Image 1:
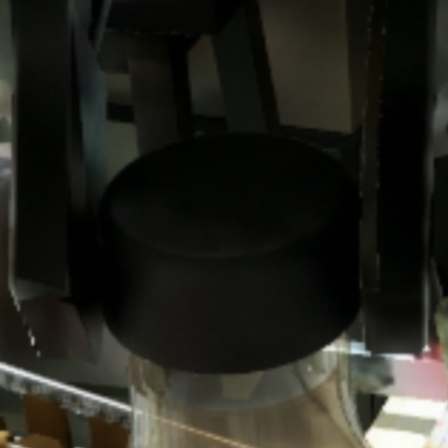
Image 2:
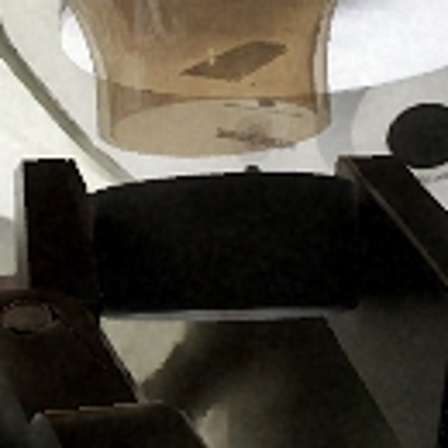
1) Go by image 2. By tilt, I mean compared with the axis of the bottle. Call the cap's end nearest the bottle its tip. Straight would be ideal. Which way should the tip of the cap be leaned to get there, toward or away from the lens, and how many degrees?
Away from the lens, 5.5°
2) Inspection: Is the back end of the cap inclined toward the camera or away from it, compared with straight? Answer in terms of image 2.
The back end is inclined 5.5° away from the camera.
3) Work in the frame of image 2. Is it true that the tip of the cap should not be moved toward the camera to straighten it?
Yes
